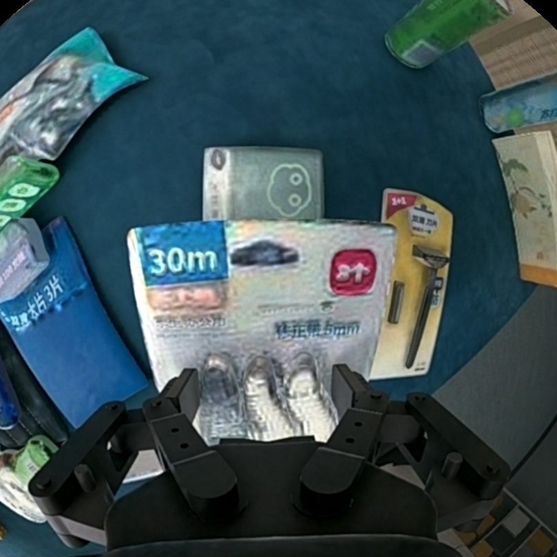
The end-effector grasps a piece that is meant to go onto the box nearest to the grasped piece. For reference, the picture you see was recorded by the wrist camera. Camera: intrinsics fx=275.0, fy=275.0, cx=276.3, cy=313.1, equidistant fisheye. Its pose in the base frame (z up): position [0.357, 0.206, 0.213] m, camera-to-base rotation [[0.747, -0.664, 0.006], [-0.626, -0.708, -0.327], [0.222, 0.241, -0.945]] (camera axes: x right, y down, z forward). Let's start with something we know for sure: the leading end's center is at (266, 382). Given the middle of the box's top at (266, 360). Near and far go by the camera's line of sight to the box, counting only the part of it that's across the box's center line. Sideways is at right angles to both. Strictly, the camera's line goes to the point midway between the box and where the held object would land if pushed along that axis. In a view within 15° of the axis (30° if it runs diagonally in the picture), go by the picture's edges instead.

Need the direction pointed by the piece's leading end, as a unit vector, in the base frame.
[0.22, 0.01, -0.98]
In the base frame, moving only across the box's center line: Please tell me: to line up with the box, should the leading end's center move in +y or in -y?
-y
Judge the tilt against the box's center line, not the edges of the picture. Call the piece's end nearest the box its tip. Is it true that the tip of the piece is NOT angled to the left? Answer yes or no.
yes
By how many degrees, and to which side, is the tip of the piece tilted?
12° to the right
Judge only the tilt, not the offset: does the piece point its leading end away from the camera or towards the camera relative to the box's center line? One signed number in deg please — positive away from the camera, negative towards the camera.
-5
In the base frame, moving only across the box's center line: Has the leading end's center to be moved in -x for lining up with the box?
no
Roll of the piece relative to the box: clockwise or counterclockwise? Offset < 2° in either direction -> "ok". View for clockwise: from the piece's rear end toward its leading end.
ok
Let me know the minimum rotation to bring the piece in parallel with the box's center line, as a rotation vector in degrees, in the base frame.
[-1, 13, 0]
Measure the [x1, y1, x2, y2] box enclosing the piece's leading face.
[127, 223, 396, 469]
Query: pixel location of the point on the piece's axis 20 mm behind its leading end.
(267, 405)
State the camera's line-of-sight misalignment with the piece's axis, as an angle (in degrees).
37°
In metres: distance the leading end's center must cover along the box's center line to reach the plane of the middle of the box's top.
0.0283 m
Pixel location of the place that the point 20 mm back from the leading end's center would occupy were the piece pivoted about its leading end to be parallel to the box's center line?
(273, 400)
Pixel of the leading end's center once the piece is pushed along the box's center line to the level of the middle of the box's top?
(258, 362)
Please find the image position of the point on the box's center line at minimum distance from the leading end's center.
(275, 380)
